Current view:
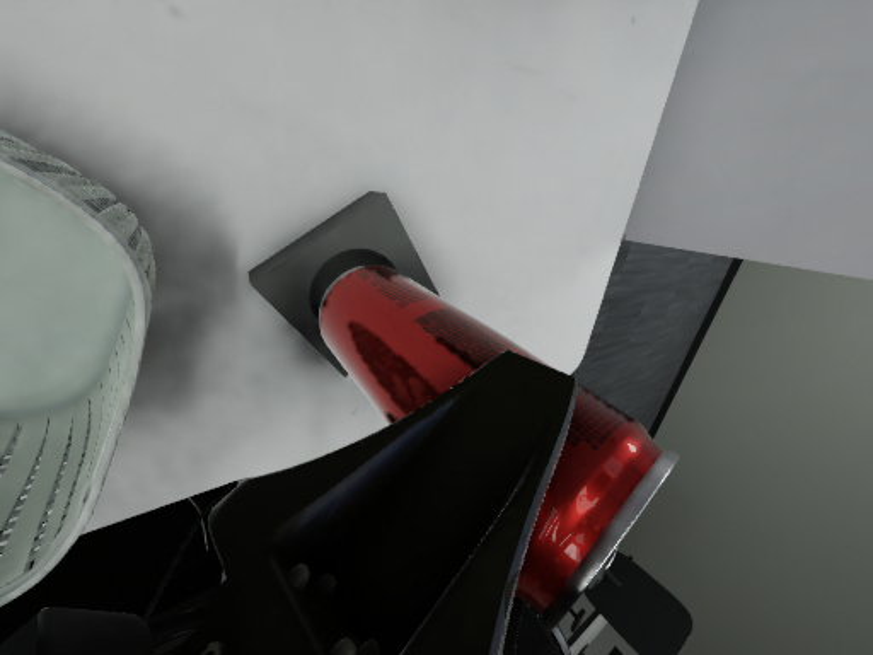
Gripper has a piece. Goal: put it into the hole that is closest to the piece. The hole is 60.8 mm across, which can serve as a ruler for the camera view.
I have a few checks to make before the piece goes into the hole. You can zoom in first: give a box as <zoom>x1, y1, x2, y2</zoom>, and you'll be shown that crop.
<zoom>170, 100, 650, 580</zoom>
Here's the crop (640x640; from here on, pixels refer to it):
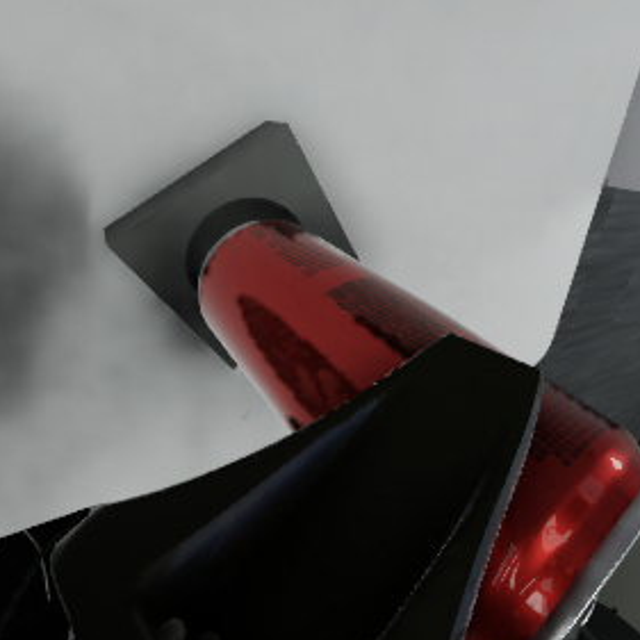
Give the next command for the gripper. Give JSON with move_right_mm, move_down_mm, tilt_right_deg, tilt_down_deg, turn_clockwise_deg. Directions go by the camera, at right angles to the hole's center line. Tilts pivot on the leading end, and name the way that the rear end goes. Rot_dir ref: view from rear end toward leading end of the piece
{"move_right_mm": 4.2, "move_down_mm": 0.2, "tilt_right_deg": -6, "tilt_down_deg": -6, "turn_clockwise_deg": 0}
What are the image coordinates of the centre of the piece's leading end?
(258, 277)
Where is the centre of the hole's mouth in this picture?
(252, 261)
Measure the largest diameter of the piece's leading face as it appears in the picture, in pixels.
122
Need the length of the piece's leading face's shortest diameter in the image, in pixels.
101
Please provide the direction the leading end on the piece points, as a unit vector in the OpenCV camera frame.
[-0.60, -0.45, 0.66]
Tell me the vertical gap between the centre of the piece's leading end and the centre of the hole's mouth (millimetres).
21
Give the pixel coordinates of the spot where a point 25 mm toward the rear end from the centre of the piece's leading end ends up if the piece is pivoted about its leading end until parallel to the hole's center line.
(280, 299)
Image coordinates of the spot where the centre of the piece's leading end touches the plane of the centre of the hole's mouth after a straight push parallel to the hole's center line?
(244, 262)
